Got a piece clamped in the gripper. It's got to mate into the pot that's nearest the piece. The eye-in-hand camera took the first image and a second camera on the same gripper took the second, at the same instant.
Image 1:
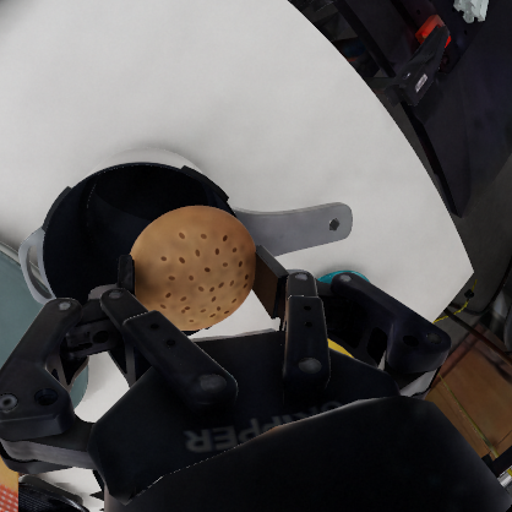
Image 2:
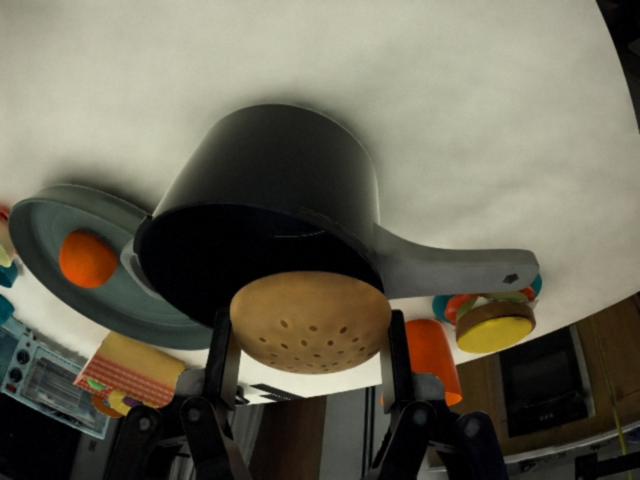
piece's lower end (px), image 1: x=192, y=268
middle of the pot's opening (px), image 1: x=142, y=265
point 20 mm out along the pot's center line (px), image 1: x=140, y=284
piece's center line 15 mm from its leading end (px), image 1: x=196, y=282
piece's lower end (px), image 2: x=310, y=316
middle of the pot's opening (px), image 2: x=255, y=294
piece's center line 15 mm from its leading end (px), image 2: x=308, y=349
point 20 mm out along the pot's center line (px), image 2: x=246, y=334
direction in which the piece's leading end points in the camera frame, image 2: [0.03, -0.76, 0.65]
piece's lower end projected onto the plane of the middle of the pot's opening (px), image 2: x=313, y=296
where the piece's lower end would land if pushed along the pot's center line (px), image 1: x=190, y=259
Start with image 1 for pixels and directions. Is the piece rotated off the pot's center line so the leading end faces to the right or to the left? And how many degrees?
4 degrees left
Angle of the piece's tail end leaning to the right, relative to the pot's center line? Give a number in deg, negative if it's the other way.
4
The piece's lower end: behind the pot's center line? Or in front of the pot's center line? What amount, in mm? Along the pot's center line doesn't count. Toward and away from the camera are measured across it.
2.5 mm in front
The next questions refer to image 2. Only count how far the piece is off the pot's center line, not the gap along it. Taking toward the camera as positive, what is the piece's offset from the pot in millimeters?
7.5 mm
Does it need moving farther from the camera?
Yes.
